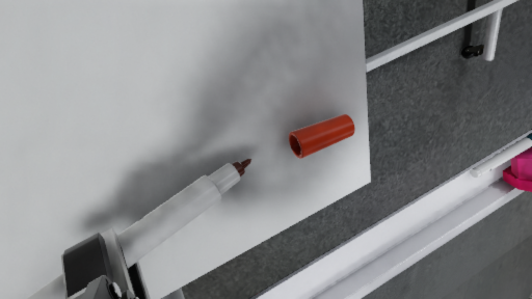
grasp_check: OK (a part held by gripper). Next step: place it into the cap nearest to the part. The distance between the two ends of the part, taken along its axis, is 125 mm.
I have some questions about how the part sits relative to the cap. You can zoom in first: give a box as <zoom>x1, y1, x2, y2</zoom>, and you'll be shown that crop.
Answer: <zoom>200, 80, 360, 240</zoom>
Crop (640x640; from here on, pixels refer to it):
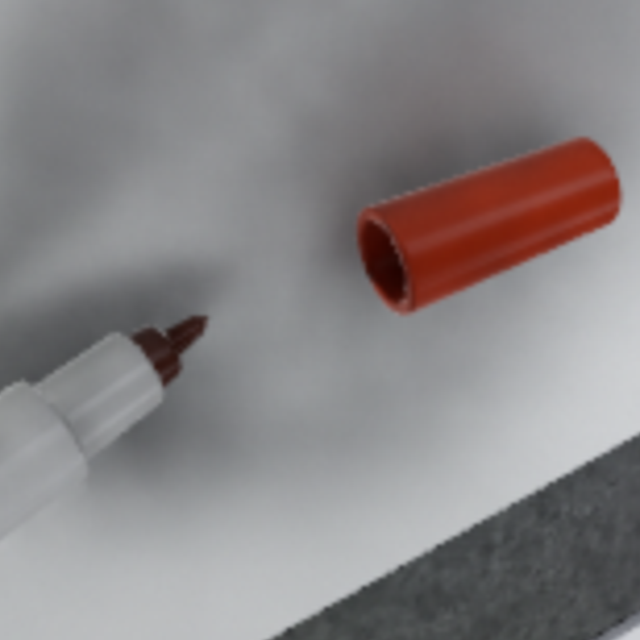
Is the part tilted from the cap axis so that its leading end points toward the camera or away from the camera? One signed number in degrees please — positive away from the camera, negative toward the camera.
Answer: 7
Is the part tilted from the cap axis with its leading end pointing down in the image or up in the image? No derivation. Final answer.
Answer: up
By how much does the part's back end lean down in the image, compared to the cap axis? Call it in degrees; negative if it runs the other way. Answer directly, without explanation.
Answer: 14
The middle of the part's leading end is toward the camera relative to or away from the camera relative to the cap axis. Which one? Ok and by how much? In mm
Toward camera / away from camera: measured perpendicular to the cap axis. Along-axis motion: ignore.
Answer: toward, 1 mm
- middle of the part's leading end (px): (208, 316)
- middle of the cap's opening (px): (383, 262)
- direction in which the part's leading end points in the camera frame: [0.74, -0.54, 0.40]
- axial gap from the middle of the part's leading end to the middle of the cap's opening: 27 mm
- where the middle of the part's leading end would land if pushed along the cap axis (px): (380, 250)
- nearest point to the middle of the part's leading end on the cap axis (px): (212, 328)
